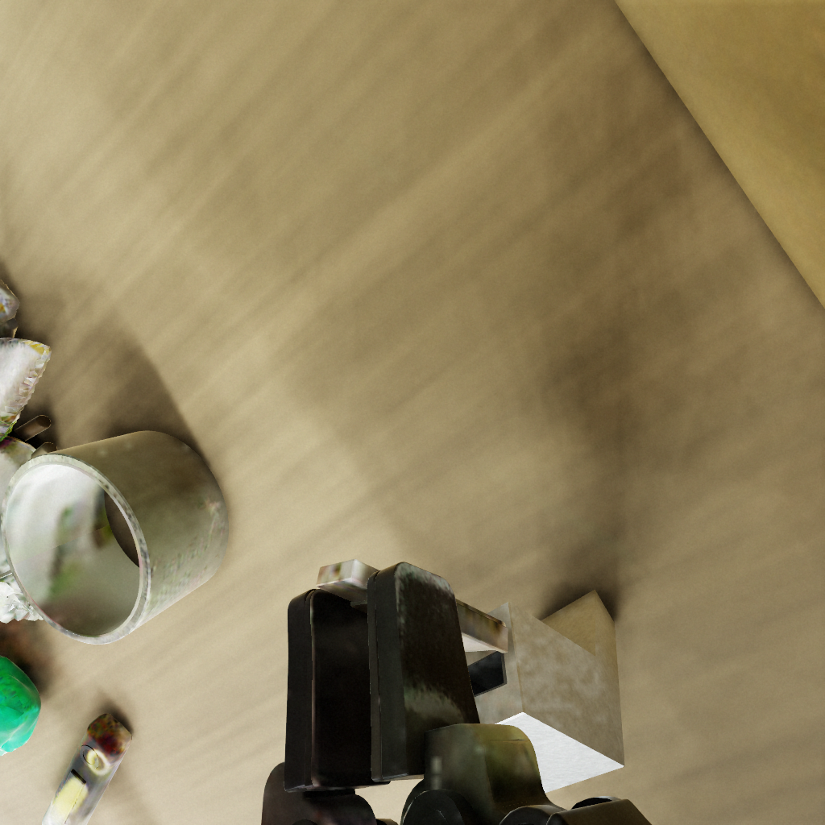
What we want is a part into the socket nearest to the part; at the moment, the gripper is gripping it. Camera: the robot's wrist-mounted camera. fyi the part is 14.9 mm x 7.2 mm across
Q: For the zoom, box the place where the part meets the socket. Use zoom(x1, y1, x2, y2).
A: zoom(290, 520, 560, 790)
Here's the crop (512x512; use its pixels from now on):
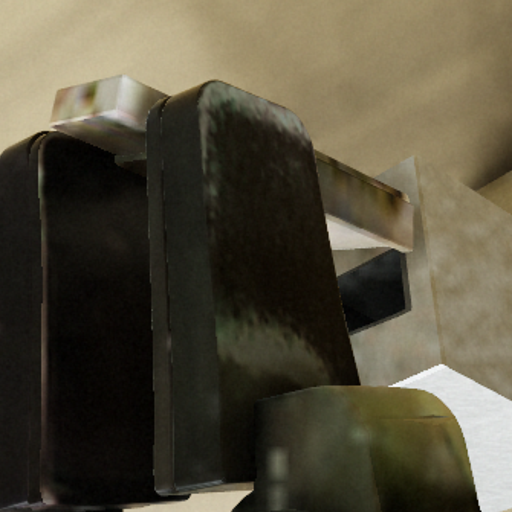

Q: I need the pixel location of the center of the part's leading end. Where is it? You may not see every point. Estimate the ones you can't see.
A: [369, 227]

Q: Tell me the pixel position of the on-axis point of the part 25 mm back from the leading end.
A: [252, 175]

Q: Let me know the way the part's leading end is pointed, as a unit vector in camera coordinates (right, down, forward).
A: [0.67, 0.50, 0.55]

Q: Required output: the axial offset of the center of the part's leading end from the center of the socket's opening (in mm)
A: 3.1

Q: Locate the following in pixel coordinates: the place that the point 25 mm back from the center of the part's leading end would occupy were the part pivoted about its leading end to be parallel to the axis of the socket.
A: [239, 151]

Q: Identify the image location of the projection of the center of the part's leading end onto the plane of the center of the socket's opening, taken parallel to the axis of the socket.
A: [384, 236]

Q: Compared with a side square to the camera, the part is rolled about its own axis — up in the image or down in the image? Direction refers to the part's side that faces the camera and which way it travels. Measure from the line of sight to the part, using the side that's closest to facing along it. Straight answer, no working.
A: Up

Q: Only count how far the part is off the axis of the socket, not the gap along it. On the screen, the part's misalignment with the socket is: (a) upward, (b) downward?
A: (a) upward

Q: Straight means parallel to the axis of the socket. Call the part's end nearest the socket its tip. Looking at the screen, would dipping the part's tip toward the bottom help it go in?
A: Yes

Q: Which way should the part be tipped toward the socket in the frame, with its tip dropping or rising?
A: dropping

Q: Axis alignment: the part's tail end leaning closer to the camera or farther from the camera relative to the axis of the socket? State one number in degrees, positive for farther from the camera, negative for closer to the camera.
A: -11

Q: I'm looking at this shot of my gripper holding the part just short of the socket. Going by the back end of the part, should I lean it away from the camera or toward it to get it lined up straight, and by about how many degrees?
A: Away from the camera, 11°

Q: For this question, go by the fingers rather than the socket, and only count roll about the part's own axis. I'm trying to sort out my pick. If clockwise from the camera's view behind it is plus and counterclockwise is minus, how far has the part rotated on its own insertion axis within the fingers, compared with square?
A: 15°

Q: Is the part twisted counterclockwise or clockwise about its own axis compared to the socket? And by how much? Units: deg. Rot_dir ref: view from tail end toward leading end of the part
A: 16 degrees clockwise

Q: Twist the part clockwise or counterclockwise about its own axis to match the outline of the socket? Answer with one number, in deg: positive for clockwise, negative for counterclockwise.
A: -16

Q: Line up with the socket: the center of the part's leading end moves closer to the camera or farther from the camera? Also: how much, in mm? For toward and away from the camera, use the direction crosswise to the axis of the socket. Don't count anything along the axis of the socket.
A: 0.3 mm closer

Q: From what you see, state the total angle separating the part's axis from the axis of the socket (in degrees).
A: 11
